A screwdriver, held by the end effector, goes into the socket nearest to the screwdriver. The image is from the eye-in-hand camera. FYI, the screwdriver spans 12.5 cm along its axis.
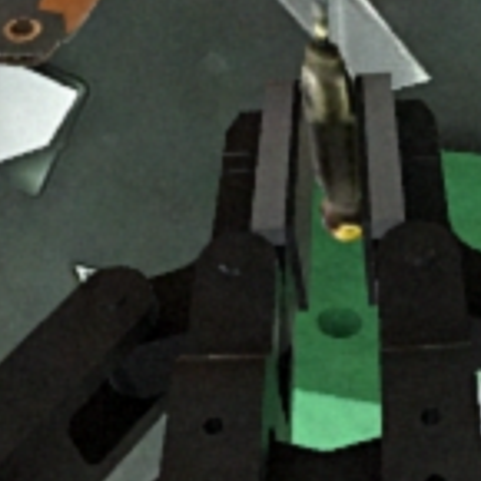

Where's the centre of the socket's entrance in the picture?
[339, 322]
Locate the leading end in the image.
[345, 229]
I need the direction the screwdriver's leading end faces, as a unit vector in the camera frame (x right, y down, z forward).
[0.13, 0.76, 0.64]
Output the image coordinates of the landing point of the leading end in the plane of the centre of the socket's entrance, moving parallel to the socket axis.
[354, 320]
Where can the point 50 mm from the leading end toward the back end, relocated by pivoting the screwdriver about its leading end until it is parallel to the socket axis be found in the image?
[325, 34]
